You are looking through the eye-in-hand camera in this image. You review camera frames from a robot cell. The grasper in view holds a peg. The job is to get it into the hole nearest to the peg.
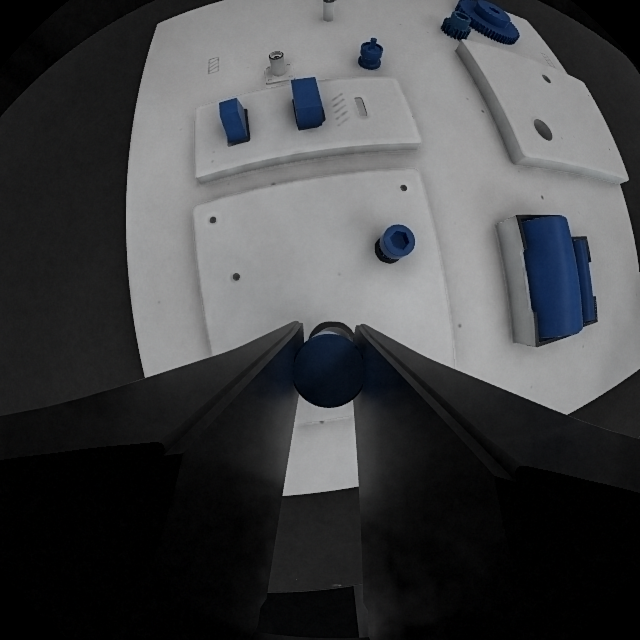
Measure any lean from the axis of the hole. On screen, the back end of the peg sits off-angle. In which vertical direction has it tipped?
Up
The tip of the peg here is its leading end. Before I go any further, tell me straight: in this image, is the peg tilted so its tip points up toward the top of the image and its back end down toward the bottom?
No
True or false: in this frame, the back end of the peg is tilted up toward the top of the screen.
True
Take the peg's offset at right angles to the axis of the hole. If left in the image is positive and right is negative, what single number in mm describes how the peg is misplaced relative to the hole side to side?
+3 mm
